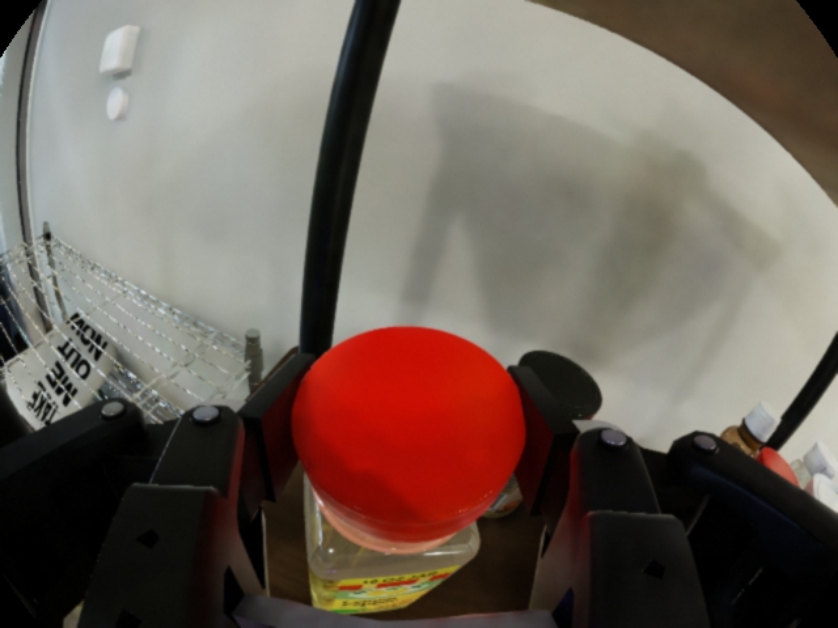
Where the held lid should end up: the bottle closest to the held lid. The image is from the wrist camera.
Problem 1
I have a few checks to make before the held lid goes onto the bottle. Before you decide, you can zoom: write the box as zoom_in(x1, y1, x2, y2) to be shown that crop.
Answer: zoom_in(220, 268, 580, 628)
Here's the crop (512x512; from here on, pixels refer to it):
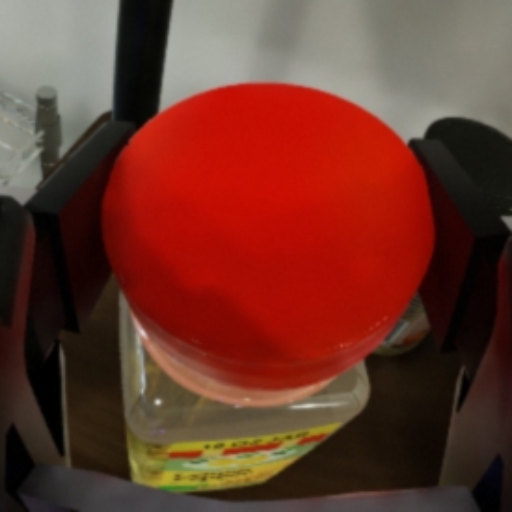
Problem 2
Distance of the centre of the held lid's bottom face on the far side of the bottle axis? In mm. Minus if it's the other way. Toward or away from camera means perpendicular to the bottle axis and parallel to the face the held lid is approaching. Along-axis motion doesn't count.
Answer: -0.7
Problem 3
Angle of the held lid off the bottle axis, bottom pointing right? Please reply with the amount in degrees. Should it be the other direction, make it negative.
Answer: 8.0
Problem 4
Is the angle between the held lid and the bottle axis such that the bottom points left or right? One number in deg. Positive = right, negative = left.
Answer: 8.0
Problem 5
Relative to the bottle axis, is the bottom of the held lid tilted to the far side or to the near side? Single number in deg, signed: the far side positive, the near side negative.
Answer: 11.4
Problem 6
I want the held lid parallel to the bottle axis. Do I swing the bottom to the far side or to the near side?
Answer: Near side
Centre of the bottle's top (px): (250, 293)
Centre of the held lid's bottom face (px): (266, 251)
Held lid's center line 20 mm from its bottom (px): (270, 192)
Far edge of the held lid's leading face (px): (301, 148)
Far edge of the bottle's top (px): (280, 213)
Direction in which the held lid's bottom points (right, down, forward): [-0.05, 0.77, 0.64]
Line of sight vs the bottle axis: 33.0°
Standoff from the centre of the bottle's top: 17.3 mm
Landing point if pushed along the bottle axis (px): (249, 296)
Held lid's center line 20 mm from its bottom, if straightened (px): (293, 180)
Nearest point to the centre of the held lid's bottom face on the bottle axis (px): (267, 248)
